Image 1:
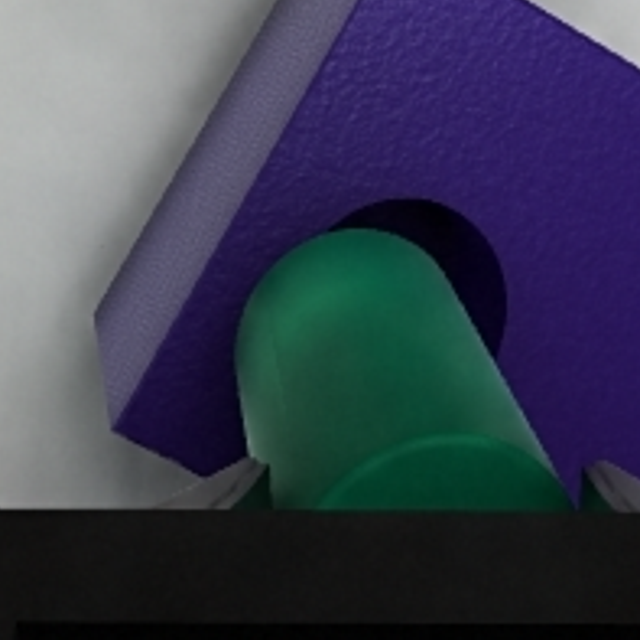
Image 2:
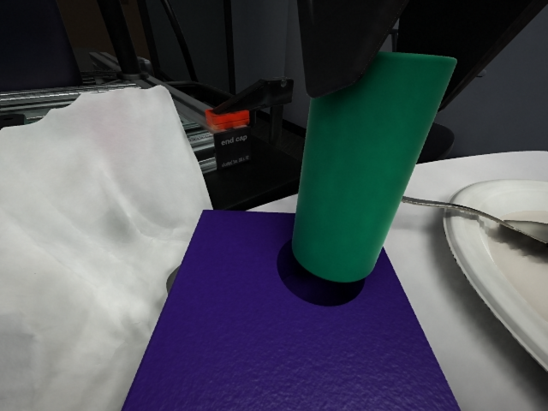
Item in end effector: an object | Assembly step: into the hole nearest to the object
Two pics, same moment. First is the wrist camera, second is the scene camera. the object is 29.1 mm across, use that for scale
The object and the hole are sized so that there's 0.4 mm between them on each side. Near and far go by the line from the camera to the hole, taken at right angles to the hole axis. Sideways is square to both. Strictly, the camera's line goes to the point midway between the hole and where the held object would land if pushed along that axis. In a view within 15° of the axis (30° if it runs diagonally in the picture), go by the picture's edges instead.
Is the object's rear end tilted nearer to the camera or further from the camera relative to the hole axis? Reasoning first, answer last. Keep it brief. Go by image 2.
If it were straight, the object would be seen about 44° from end-on
It's seen about 50° from end-on
Its rear end leans 50 - 44 = 6° further from the camera, so its leading end points nearer to the camera
=> further
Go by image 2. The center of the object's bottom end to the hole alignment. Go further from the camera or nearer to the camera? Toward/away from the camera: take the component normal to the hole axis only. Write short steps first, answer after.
Image 2: leading end at x=331, y=250, hole at x=320, y=264
Image 1: leading end at x=349, y=342, hole at x=397, y=316
Let g be the gap along the axis, d the offset away from image 2's camera, and s the offset to the right in image 2
s ≈ 2.6 mm
In image 2 it looks 5.9 mm out along the axis: 0.65 g + 0.76 d - 0.02 s = 5.9
In image 1 it looks -6.6 mm across the axis (right is positive): -1.0 d - 0.02 s = -6.6
Solving: g = 1.5 mm, d = 6.5 mm
=> nearer
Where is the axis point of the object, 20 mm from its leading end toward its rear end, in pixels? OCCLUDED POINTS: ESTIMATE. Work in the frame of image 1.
x=373, y=411
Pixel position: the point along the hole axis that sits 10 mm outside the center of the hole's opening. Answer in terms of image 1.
x=416, y=341
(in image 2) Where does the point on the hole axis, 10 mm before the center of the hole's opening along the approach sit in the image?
x=325, y=244
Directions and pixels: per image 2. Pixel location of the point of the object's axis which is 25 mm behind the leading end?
x=348, y=187
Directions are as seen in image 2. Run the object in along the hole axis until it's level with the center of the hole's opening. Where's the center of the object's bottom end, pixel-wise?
x=331, y=253
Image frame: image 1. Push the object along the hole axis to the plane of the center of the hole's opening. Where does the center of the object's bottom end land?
x=346, y=338
